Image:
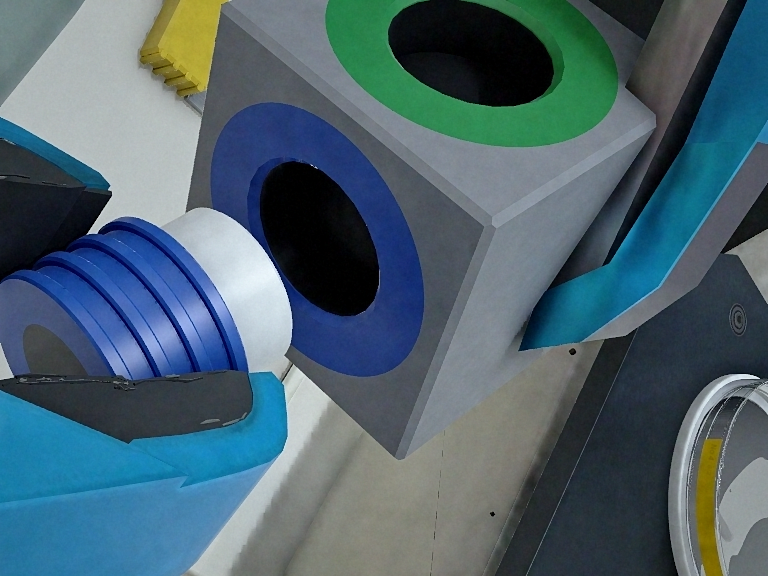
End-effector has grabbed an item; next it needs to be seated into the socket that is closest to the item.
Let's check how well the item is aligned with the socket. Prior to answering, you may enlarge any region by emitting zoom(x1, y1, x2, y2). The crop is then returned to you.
zoom(40, 0, 490, 450)
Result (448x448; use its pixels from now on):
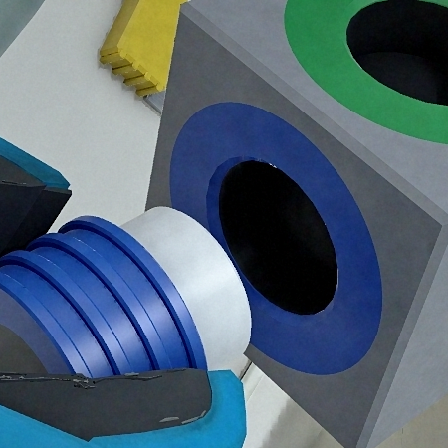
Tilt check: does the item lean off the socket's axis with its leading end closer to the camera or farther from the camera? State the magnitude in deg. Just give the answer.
Closer, 4.1°
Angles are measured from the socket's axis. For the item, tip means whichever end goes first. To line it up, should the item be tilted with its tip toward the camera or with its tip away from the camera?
Tilt it 4.1° with its tip away from the camera.
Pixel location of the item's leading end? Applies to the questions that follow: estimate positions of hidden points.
(196, 282)
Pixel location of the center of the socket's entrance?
(270, 242)
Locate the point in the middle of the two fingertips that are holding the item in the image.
(104, 343)
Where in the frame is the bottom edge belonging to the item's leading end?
(240, 355)
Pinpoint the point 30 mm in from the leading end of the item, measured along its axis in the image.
(66, 359)
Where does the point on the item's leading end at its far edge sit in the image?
(163, 301)
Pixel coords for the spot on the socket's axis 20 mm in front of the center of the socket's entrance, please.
(194, 285)
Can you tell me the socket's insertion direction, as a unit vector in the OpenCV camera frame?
[0.67, -0.42, 0.61]
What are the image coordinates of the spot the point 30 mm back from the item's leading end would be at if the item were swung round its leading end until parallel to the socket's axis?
(70, 355)
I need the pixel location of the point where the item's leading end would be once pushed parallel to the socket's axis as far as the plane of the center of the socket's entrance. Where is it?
(268, 240)
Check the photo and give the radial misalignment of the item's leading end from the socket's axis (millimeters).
0.5 mm
